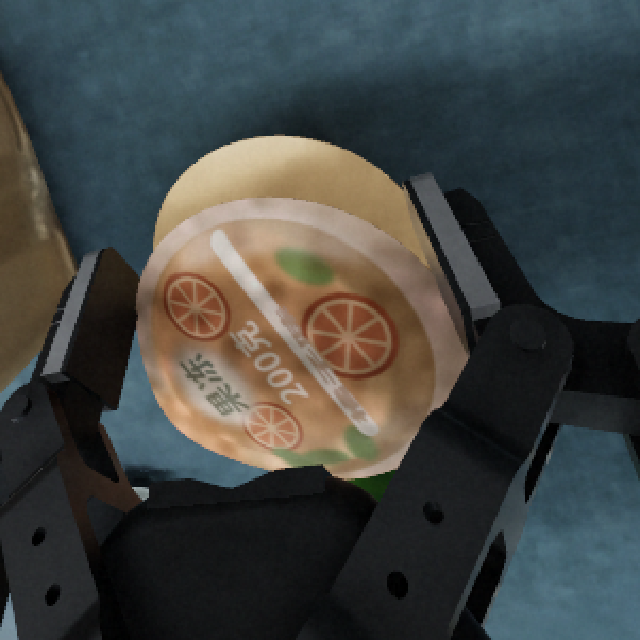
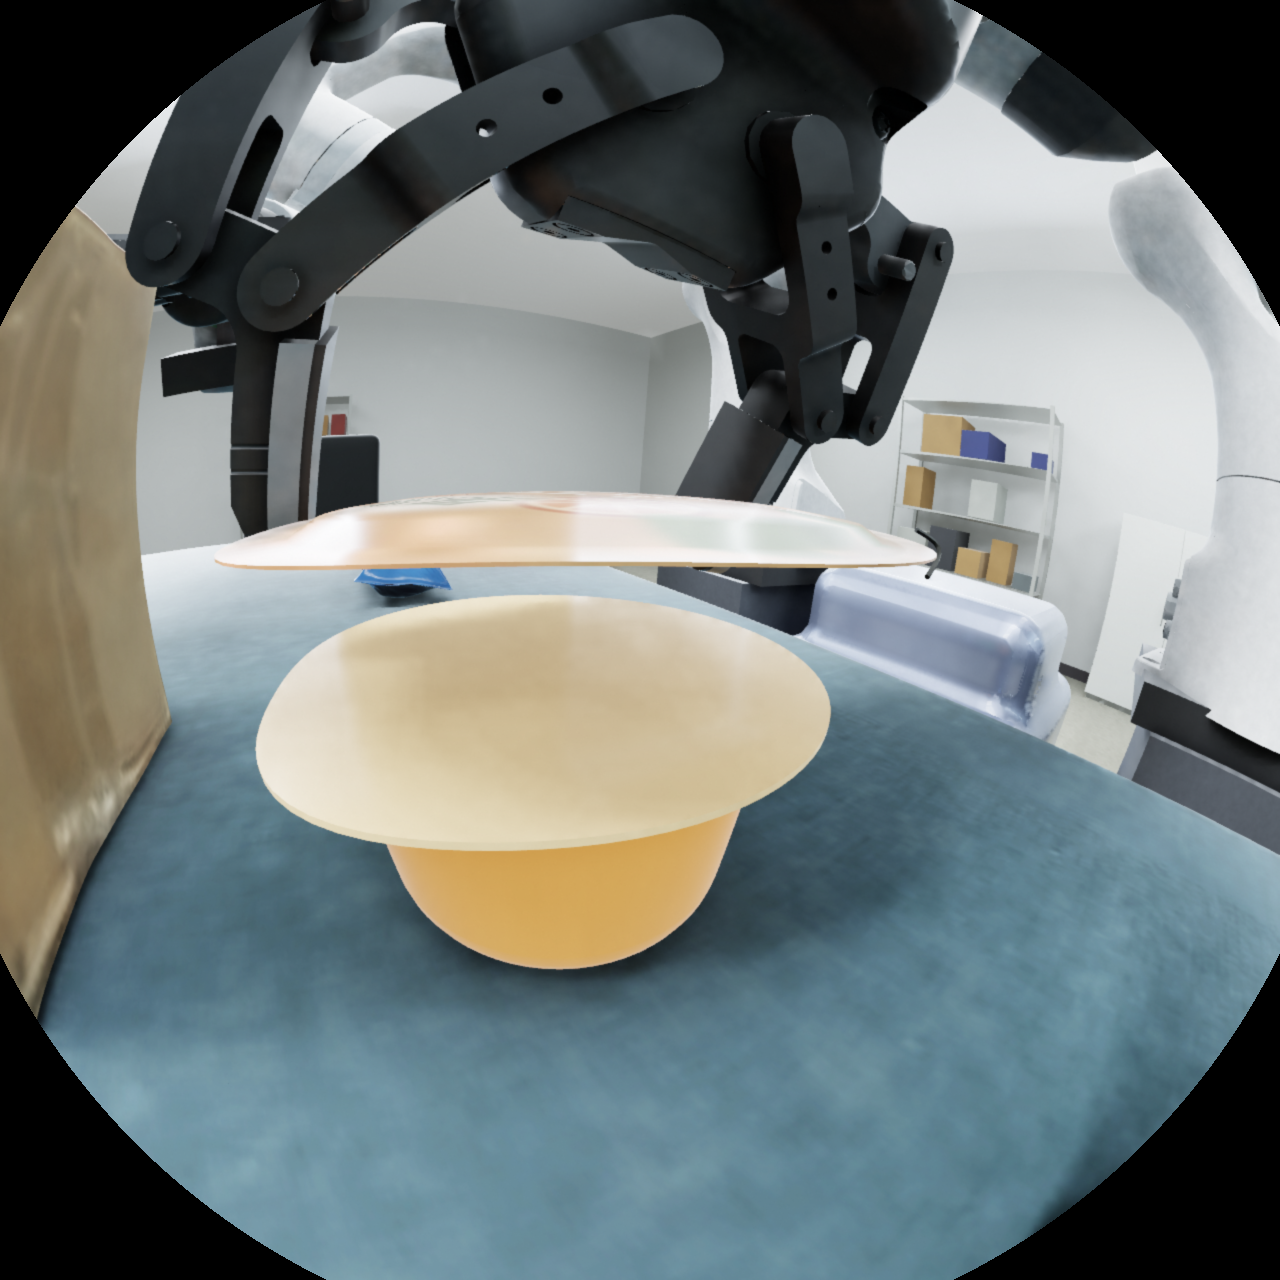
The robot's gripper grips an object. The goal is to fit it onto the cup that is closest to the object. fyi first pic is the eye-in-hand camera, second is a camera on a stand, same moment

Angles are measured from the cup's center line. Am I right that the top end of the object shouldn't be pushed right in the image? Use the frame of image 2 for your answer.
No
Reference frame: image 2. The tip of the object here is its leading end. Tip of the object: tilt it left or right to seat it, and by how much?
Left by 2°
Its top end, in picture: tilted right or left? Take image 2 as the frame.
left
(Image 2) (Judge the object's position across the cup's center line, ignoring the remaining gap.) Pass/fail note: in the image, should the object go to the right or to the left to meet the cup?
To the left
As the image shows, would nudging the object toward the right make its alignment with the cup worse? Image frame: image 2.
Yes
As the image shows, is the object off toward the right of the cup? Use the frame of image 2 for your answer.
Yes
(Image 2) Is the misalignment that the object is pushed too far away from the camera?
No
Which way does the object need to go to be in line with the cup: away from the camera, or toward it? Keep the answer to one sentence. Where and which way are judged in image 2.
It needs to go away from the camera.
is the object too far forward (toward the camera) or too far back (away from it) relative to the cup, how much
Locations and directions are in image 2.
too far forward, 7 mm
